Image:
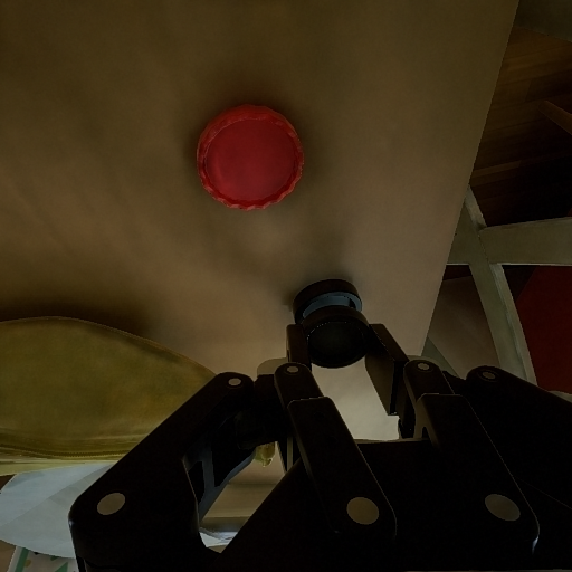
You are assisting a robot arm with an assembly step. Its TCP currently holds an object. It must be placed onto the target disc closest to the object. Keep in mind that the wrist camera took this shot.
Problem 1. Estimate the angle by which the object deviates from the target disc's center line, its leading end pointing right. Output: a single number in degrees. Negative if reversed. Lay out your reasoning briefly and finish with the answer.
Leading end at (333, 332)
10 mm back along its center line: (336, 347)
If it were straight, that would be at (339, 350)
The difference has a component of 2.4 px left
At about 2.36 px/mm, that's 2.4 / 2.36 = 1.0 mm
Its tail end leans asin(1.0 / 10) = 6° that way, so its leading end points right
So: 6
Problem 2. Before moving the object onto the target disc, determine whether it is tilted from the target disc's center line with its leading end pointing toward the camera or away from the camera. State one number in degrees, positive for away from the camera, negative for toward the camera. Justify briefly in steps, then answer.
If it were straight, the object would be seen about 57° from end-on
It's seen about 43° from end-on
Its tail end leans 57 - 43 = 14° toward the camera, so its leading end points away from the camera
So: 14
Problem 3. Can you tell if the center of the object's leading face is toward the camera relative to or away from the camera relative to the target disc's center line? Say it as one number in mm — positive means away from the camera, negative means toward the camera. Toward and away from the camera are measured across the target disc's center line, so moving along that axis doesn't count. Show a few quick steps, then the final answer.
Leading end at (333, 332), target disc at (328, 314)
Gap along the axis ≈ 7.7 mm
Pushed straight on, it lands at (329, 318)
Its miss has a component of 4.1 px away from the camera
Scale that way ≈ 1.28 px/mm
Offset = 4.1 / 1.28 = 3.2 mm
So: 3.2
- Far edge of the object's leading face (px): (340, 356)
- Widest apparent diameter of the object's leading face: 71 px
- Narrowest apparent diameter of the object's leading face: 52 px
